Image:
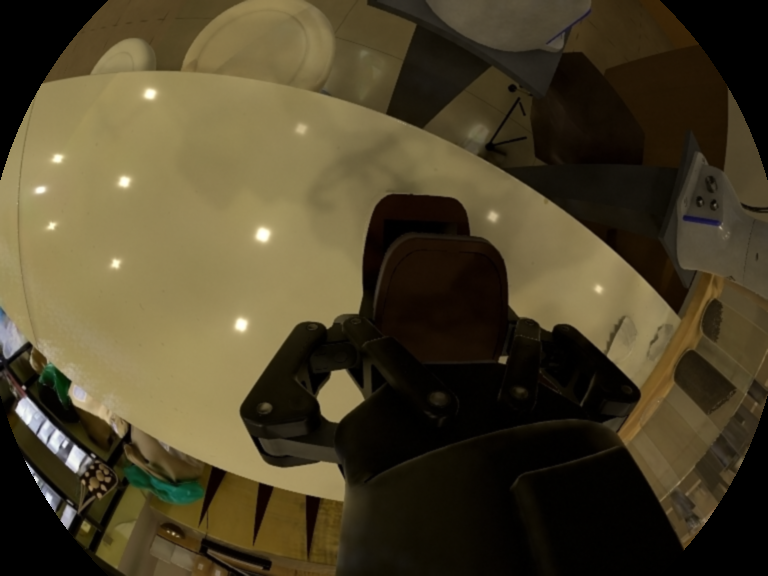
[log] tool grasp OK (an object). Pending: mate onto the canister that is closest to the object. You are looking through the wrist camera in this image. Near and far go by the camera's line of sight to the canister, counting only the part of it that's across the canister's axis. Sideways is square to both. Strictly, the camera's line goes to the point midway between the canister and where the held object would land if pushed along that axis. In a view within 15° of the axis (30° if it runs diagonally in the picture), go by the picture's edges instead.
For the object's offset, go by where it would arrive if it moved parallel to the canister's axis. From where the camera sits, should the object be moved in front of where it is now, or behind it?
in front
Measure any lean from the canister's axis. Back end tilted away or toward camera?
toward
